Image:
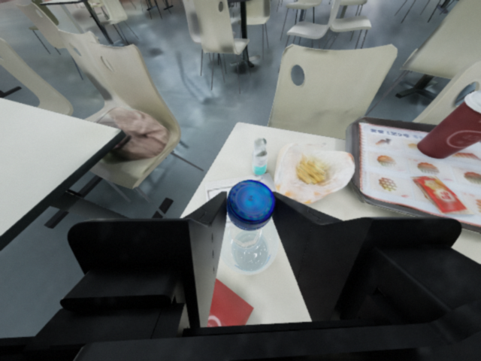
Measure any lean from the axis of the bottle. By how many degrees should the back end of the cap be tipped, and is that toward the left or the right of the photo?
8.9°, toward the left.
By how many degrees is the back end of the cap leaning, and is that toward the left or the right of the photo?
8.9°, toward the right.
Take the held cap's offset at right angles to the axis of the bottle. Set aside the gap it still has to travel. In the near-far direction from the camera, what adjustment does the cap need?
Move it nearer the camera.
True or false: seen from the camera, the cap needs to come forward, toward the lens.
True
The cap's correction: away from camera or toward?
Toward the camera.
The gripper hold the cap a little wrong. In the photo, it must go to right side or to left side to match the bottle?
Left side
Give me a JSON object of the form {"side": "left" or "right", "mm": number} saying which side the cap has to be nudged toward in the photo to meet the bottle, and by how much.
{"side": "left", "mm": 5.8}
